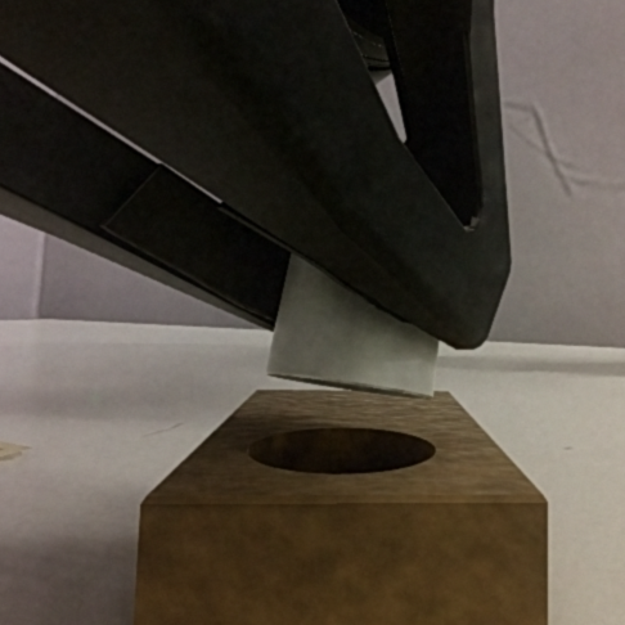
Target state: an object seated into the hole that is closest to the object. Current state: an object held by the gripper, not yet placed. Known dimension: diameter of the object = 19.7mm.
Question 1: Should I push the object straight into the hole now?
Not yet. Tilt the object's top 7.9° left and 10.4° closer to the camera, pivoting on its leading end. Then guide it straight in.
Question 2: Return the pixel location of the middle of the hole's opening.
[342, 447]
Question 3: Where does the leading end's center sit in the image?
[349, 387]
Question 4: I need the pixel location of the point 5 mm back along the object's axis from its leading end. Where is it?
[356, 344]
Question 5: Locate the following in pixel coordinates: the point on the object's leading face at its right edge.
[432, 399]
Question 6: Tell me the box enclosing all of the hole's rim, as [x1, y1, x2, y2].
[247, 427, 435, 474]
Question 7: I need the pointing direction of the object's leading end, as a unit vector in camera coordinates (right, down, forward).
[-0.14, 0.95, -0.28]
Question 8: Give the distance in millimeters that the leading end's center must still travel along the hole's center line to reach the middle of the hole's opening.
6.9 mm
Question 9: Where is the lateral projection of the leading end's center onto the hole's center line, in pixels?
[344, 387]
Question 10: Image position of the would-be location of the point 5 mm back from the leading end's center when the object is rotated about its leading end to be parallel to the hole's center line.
[350, 344]
